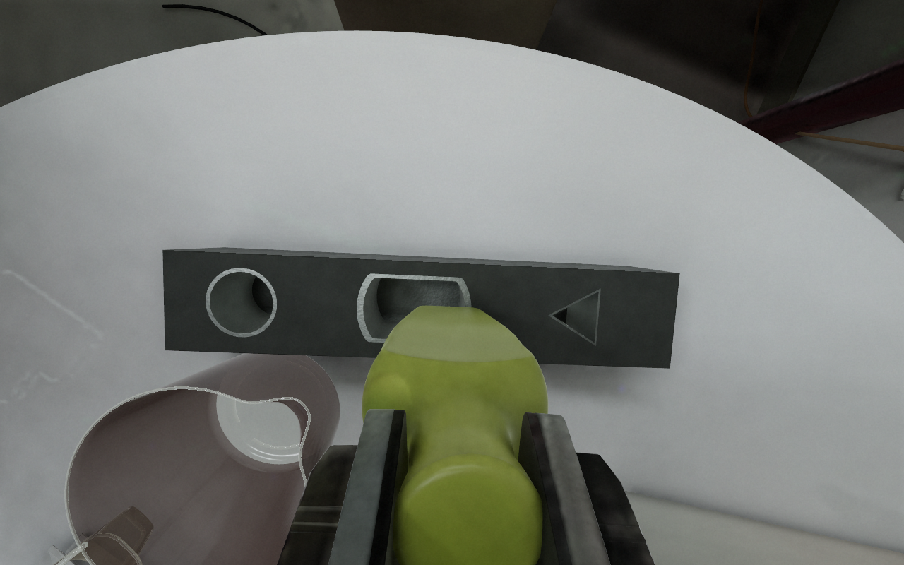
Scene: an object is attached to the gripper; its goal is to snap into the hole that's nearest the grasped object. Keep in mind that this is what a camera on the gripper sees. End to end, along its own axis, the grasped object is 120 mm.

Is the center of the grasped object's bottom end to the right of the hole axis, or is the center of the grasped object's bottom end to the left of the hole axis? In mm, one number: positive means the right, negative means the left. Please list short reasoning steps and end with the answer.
Leading end at [447, 332], hole at [414, 309]
Gap along the axis ≈ 2.1 mm
Pushed straight in, it lands at [447, 331]
Its miss has a component of 32.9 px to the right
Scale that way ≈ 2.37 px/mm
Offset = 32.9 / 2.37 = 13.9 mm
=> 13.9
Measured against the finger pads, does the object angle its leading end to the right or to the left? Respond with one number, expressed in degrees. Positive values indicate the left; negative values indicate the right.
1
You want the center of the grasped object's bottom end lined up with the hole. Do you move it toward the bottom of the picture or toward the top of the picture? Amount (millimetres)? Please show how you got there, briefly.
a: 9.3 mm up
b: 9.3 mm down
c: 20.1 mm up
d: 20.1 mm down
Leading end at [447, 332], hole at [414, 309]
Gap along the axis ≈ 2.1 mm
Pushed straight in, it lands at [447, 331]
Its miss has a component of 21.7 px toward the bottom of the picture
Scale that way ≈ 2.33 px/mm
Offset = 21.7 / 2.33 = 9.3 mm
=> a
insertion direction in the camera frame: [-0.04, -0.10, 0.99]
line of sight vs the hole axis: 10°
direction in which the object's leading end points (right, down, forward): [-0.04, -0.11, 0.99]
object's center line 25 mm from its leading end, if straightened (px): [449, 348]
